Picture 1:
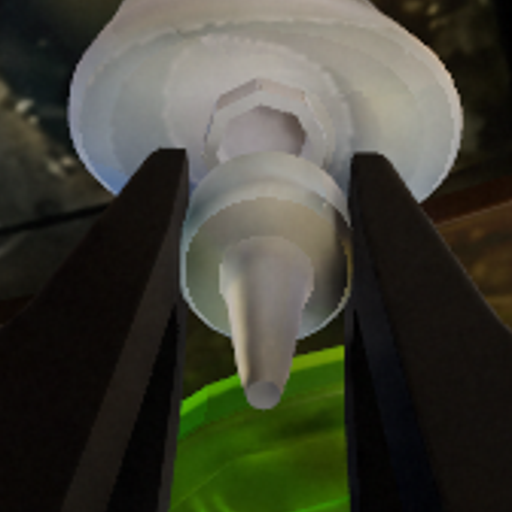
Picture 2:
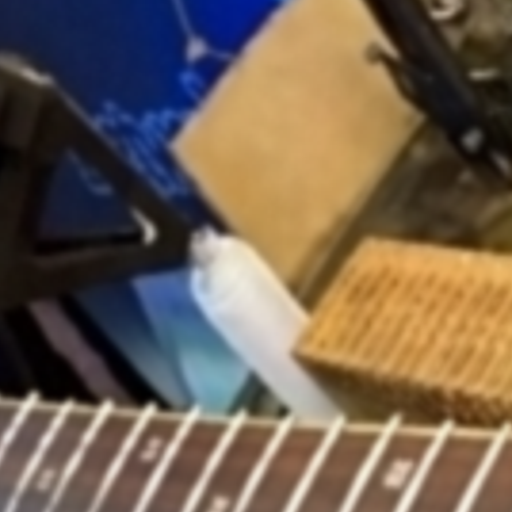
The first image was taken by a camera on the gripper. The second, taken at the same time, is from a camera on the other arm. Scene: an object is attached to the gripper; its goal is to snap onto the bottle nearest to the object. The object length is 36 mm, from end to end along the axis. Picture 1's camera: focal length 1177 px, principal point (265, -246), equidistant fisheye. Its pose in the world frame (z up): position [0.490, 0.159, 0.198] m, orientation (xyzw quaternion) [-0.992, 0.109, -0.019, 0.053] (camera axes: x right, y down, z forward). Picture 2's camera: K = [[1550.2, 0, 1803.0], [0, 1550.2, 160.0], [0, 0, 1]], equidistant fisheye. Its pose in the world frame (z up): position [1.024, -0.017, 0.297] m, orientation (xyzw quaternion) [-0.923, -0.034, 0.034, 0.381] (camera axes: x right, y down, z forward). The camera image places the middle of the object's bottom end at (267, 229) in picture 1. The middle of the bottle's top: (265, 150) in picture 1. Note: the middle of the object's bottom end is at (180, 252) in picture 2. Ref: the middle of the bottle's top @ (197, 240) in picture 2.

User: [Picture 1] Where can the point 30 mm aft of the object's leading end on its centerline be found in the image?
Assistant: (264, 362)

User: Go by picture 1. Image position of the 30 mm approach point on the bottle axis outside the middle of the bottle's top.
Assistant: (275, 240)

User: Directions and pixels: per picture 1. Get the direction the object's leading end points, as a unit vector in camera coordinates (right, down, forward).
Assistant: [0.01, 0.06, 1.00]

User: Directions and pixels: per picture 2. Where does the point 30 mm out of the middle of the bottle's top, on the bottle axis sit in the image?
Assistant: (147, 174)

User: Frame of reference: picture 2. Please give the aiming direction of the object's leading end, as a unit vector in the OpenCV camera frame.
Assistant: [0.09, 0.68, 0.73]

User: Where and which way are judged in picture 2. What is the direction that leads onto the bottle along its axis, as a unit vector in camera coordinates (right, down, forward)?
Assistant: [0.04, 0.71, 0.71]

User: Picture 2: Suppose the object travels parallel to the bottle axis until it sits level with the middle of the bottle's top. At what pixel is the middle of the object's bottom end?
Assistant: (184, 257)

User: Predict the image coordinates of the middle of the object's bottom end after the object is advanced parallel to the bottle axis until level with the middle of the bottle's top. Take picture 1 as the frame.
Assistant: (266, 223)

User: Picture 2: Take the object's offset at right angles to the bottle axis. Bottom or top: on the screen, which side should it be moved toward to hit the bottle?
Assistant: top

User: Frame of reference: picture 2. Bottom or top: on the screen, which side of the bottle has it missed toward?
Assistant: bottom
